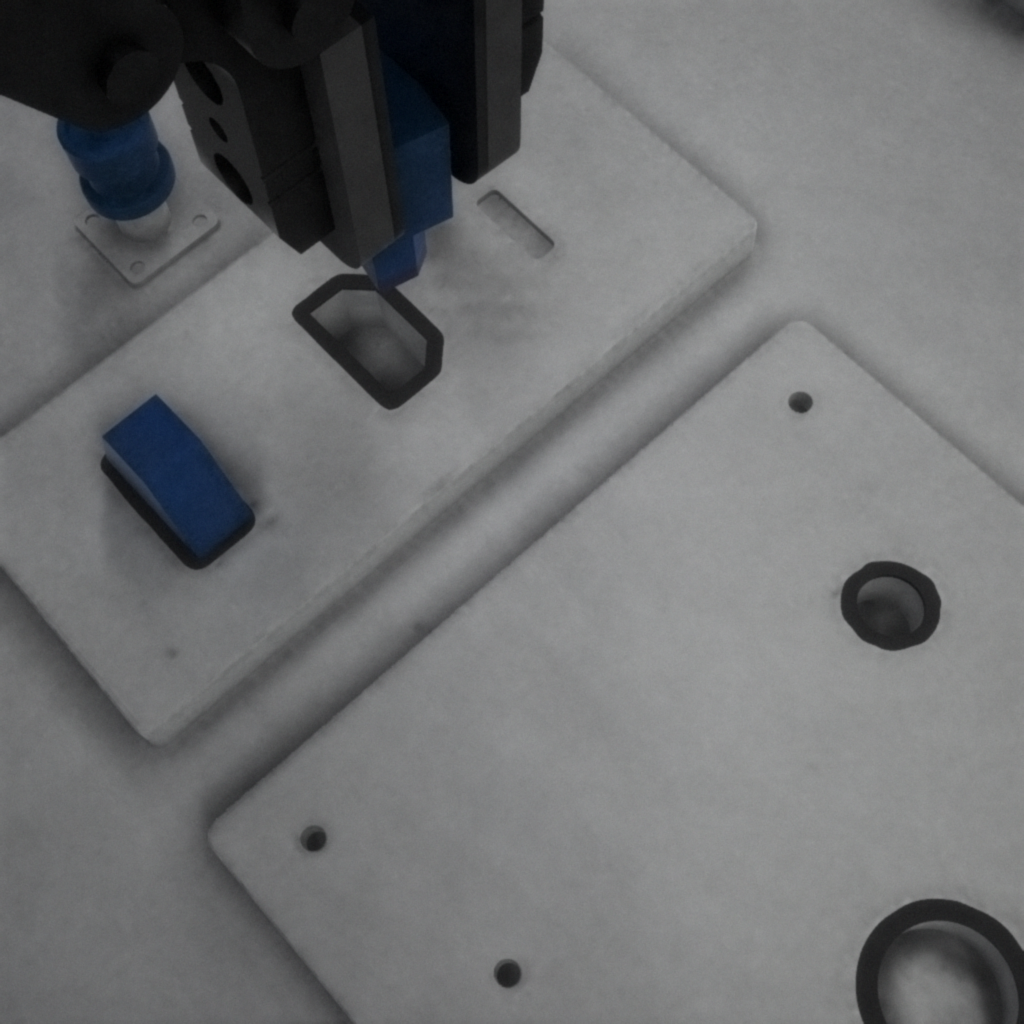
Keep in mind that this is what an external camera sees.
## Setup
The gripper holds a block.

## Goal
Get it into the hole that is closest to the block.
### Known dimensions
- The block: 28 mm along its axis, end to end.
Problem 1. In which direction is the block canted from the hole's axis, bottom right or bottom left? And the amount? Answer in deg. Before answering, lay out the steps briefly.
Bottom at [376, 233]
10 mm back along its center line: [368, 184]
If it were straight, that would be at [365, 187]
The difference has a component of 4.5 px right
At about 8.06 px/mm, that's 4.5 / 8.06 = 0.6 mm
Its top leans asin(0.6 / 10) = 3° that way, so its bottom points left
Answer: left, 3 degrees

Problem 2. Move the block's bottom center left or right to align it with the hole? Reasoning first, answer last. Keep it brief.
Bottom at [376, 233], hole at [375, 333]
Gap along the axis ≈ 27.5 mm
Pushed straight in, it lands at [402, 338]
Its miss has a component of 24.7 px right
Scale that way ≈ 6.79 px/mm
Offset = 24.7 / 6.79 = 3.6 mm
Answer: left

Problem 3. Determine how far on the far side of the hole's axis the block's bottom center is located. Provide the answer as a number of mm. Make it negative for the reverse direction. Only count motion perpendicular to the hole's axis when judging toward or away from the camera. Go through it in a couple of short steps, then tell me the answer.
Bottom at [376, 233], hole at [375, 333]
Gap along the axis ≈ 27.5 mm
Pushed straight in, it lands at [402, 338]
Its miss has a component of 12.2 px closer to the camera
Scale that way ≈ 5.87 px/mm
Offset = 12.2 / 5.87 = 2.1 mm
Answer: -2.1
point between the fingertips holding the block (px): [377, 126]
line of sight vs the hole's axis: 31 degrees
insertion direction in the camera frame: [0.05, 0.39, 0.92]
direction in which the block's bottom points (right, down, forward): [0.01, 0.44, 0.90]
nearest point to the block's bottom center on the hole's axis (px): [345, 227]
